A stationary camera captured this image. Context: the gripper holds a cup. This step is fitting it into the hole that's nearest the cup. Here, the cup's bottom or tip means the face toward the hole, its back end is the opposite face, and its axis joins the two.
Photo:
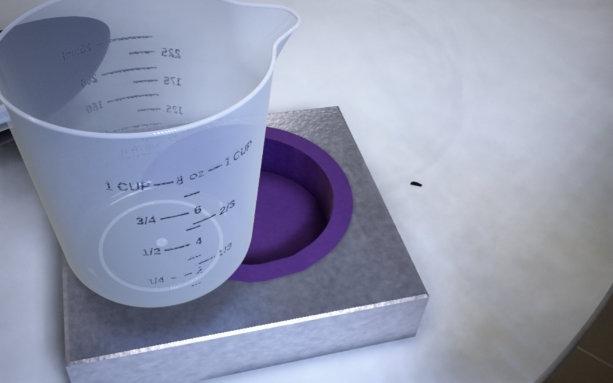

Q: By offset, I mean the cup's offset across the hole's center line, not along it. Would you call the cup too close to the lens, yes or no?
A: Yes

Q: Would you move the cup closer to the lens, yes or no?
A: No

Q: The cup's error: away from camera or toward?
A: Toward the camera.

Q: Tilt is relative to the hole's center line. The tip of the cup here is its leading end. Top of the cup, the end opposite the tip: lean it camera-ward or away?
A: Camera-ward

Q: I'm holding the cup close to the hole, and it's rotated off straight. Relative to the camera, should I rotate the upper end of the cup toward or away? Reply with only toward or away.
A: toward

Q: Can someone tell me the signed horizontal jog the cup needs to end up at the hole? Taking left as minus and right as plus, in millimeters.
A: +34.1 mm

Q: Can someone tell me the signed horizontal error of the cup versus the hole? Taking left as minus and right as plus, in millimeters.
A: -34.1 mm
